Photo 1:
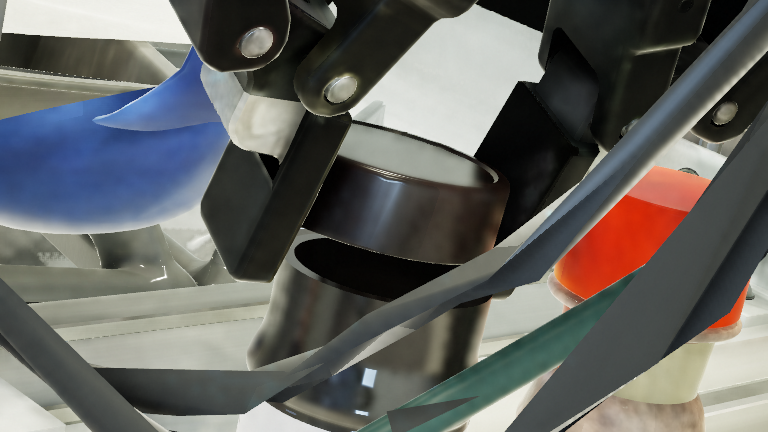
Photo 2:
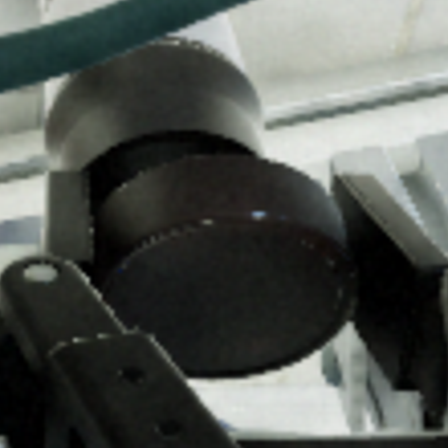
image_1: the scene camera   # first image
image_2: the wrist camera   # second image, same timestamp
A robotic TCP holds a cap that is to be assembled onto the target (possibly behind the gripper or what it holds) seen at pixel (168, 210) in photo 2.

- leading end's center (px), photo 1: (371, 221)
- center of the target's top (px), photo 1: (387, 268)
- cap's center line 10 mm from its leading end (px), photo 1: (385, 169)
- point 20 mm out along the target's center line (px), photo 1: (409, 165)
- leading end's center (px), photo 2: (212, 244)
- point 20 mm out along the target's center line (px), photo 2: (186, 297)
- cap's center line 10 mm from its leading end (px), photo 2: (219, 289)
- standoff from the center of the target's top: 0.009 m
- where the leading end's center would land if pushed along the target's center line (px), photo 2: (203, 205)
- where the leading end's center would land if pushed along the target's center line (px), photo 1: (361, 270)
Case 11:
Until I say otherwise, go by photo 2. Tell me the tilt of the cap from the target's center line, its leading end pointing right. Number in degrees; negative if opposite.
4
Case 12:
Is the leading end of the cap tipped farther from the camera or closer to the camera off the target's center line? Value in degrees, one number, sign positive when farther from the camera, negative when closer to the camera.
1
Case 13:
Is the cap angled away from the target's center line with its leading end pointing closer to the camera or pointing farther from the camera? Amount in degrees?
farther, 1°
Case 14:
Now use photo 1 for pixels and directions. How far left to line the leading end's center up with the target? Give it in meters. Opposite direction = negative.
-0.005
